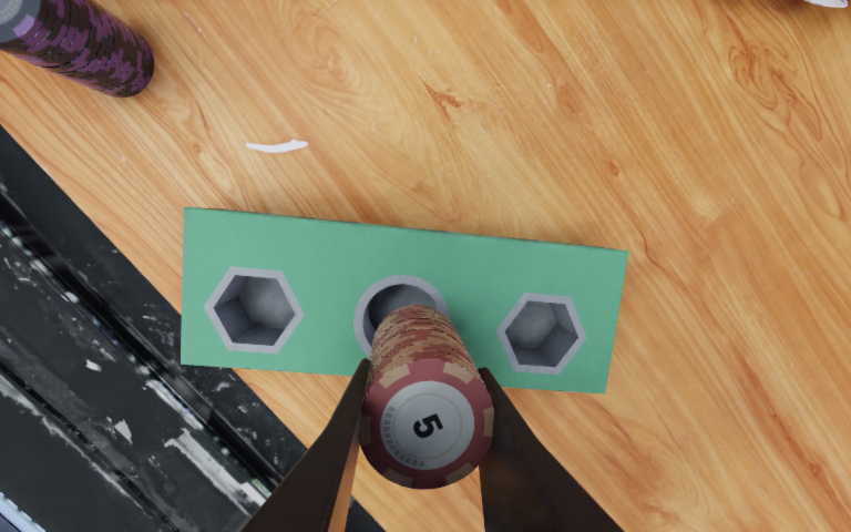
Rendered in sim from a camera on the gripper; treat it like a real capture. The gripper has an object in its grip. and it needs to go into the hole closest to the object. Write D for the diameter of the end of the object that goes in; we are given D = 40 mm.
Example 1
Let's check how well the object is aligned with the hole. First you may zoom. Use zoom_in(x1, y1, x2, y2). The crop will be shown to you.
zoom_in(300, 220, 540, 460)
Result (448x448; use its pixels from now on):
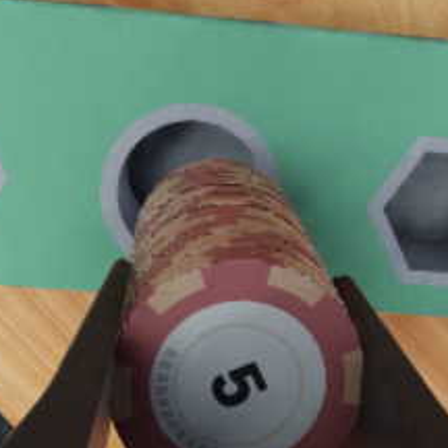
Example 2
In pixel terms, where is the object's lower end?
[216, 237]
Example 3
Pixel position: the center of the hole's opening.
[190, 192]
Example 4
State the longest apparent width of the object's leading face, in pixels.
162
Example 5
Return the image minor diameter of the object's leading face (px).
154
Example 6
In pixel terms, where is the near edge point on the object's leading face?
[213, 158]
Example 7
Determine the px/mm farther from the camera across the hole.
3.5
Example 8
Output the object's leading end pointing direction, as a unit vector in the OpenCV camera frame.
[-0.07, -0.12, 0.99]
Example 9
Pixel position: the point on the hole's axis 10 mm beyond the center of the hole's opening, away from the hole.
[190, 203]
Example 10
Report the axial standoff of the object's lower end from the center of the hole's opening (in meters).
0.022
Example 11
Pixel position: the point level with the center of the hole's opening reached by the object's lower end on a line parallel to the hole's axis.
[214, 209]
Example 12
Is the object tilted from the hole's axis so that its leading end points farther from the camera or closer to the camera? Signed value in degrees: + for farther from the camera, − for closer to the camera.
0
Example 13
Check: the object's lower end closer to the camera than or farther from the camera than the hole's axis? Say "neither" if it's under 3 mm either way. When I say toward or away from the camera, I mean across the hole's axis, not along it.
farther
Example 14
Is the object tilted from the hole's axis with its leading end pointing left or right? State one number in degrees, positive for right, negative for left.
-1
